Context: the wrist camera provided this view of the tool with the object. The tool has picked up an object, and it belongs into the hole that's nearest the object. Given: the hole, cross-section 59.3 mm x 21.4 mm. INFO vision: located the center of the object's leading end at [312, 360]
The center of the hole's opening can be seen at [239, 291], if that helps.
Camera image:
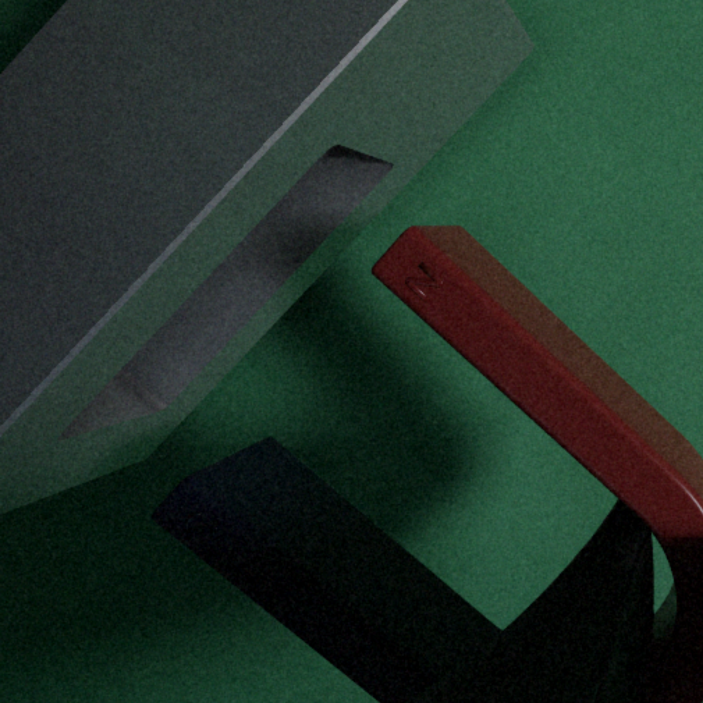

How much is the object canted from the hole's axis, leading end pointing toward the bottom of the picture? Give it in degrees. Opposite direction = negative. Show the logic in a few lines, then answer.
Leading end at [312, 360]
50 mm back along its center line: [551, 570]
If it were straight, that would be at [552, 570]
The difference has a component of 0.5 px toward the bottom of the picture
At about 6.62 px/mm, that's 0.5 / 6.62 = 0.1 mm
Its back end leans asin(0.1 / 50) = 0° that way
Answer: 0

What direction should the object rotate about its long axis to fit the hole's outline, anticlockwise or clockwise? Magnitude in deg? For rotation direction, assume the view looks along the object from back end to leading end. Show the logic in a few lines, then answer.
Across its leading end, its midline runs from [193, 488] to [437, 223]
Matched to the hole, that would run from [184, 493] to [442, 224]
So it's rolled about 4° anticlockwise
Answer: 4° clockwise

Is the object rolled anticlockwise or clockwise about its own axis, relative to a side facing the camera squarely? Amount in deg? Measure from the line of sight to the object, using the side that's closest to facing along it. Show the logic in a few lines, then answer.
Across its leading end, its midline runs from [193, 488] to [437, 223]
Square to the camera, that would run from [132, 510] to [455, 239]
So it's rolled about 29° anticlockwise
Answer: 29° anticlockwise

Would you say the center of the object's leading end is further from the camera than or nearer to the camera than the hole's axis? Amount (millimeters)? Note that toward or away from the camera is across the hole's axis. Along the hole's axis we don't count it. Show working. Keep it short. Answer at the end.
Leading end at [312, 360], hole at [239, 291]
Gap along the axis ≈ 16.1 mm
Pushed straight in, it lands at [228, 286]
Its miss has a component of 10.5 px nearer to the camera
Scale that way ≈ 2.61 px/mm
Offset = 10.5 / 2.61 = 4.0 mm
Answer: 4.0 mm nearer
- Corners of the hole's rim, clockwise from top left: [333, 142], [396, 164], [164, 409], [51, 443]
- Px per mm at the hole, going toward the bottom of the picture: 7.0
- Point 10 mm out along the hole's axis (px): [289, 335]
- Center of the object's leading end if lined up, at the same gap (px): [320, 361]
